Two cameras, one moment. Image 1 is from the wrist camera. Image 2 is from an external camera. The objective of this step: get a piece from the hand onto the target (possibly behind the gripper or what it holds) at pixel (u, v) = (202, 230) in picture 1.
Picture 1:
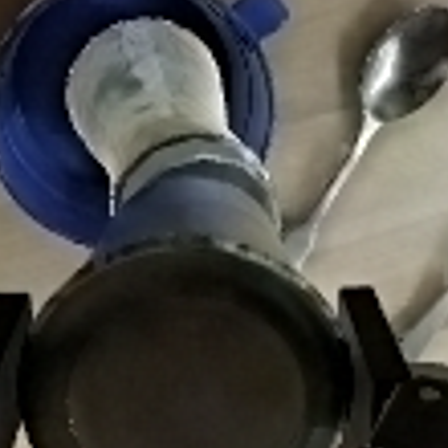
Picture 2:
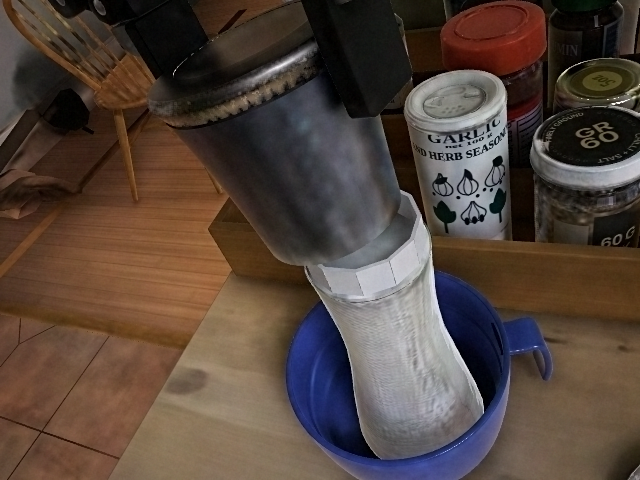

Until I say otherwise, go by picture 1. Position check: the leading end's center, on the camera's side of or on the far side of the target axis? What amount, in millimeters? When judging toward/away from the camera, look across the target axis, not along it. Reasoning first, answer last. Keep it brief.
Picture 1: leading end at (190, 262), target at (202, 230)
Picture 2: leading end at (333, 216), target at (357, 224)
Let g be the gap along the axis, d the offset away from picture 1's camera, and s the offset to the right in picture 1
s ≈ -6.0 mm
In picture 1 it looks 6.6 mm out along the axis: 0.45 g + 0.89 d + 0.03 s = 6.6
In picture 2 it looks 5.0 mm out along the axis: 0.74 g - 0.61 d - 0.29 s = 5.0
Solving: g = 7.5 mm, d = 3.8 mm
Answer: Far side, 3.8 mm
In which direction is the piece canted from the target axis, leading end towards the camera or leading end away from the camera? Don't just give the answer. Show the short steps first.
Leading end at (190, 262)
50 mm back along its center line: (187, 365)
If it were straight, that would be at (229, 372)
The difference has a component of 19.9 px towards the camera
At about 4.07 px/mm, that's 19.9 / 4.07 = 4.9 mm
Its rear end leans asin(4.9 / 50) = 6° that way, so its leading end points away from the camera
Answer: Away
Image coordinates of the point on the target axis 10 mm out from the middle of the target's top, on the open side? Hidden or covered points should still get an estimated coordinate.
(209, 246)
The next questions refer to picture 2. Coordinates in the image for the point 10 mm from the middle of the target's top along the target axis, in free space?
(350, 203)
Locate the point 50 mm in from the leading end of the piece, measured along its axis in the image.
(267, 82)
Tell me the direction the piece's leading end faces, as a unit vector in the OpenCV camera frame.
[0.39, 0.74, 0.54]
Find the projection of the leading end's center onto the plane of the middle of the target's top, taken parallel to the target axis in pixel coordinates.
(338, 232)
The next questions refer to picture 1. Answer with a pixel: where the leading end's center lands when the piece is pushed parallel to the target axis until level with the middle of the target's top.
(186, 250)
